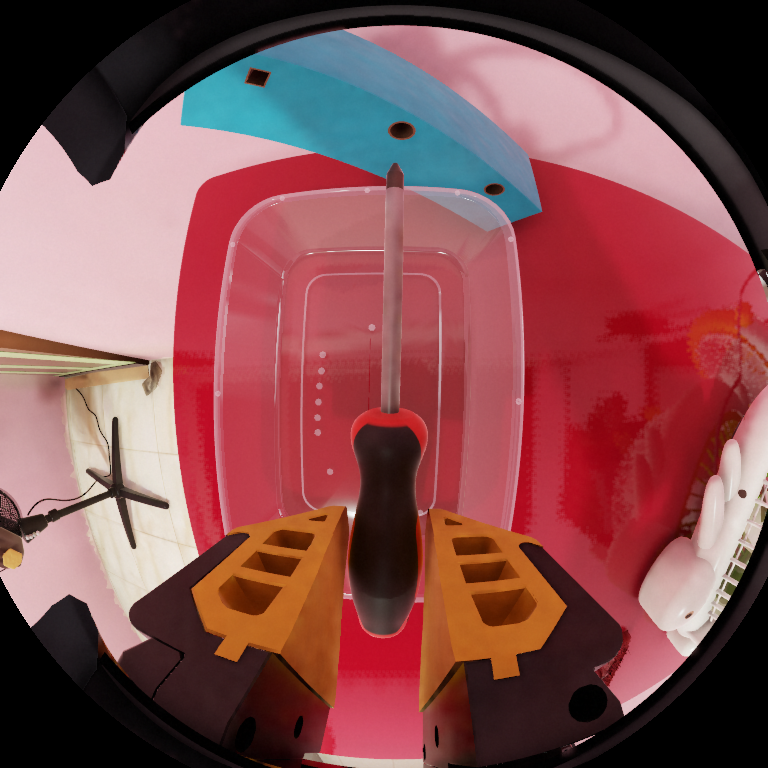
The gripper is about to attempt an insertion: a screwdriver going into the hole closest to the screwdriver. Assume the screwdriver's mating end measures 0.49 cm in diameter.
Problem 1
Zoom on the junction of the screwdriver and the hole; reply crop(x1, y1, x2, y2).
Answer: crop(280, 40, 510, 270)
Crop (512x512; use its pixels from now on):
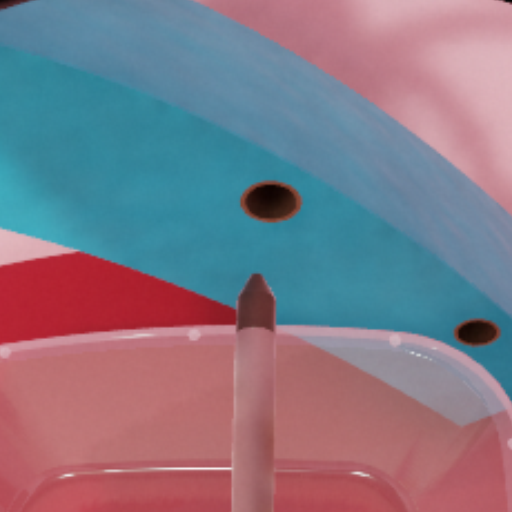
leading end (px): (256, 275)
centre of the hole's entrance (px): (270, 202)
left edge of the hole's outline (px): (244, 202)
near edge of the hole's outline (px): (271, 184)
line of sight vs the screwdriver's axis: 57°
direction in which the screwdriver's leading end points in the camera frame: [0.02, -0.98, -0.17]
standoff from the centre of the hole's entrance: 0.0228 m
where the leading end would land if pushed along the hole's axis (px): (257, 170)
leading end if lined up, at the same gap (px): (271, 307)
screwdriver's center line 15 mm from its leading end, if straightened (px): (255, 366)

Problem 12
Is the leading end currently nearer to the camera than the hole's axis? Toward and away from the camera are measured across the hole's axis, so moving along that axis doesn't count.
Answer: yes

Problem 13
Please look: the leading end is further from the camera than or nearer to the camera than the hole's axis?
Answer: nearer

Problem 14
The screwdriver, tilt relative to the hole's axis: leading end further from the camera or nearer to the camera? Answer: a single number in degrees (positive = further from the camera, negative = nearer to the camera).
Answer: -10

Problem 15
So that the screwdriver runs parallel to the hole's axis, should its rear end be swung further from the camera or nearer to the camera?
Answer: nearer

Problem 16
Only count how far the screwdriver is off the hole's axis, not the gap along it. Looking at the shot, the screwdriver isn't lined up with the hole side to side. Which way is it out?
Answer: Left

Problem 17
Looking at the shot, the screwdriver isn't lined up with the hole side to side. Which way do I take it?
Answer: Right

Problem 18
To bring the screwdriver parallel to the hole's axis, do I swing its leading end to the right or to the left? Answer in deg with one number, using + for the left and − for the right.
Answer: 0
